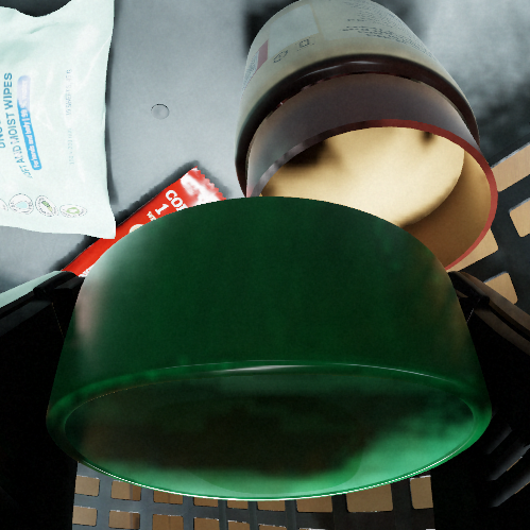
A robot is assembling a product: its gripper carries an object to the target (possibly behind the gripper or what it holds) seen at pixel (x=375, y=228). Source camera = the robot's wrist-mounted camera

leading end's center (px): [267, 355]
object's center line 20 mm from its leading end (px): [270, 465]
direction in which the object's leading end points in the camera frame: [-0.03, -0.79, 0.61]
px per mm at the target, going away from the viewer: 2.8
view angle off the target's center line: 51 degrees
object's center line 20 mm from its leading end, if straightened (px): [267, 469]
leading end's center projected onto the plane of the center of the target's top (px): [267, 223]
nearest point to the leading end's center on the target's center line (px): [398, 355]
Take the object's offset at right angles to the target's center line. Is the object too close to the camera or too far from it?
Too close
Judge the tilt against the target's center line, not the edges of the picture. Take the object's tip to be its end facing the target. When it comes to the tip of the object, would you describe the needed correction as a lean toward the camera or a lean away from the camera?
Toward
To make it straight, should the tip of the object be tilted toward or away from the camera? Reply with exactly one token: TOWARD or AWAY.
TOWARD
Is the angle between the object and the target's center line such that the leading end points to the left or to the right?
left
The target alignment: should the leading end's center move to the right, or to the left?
right
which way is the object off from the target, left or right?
left
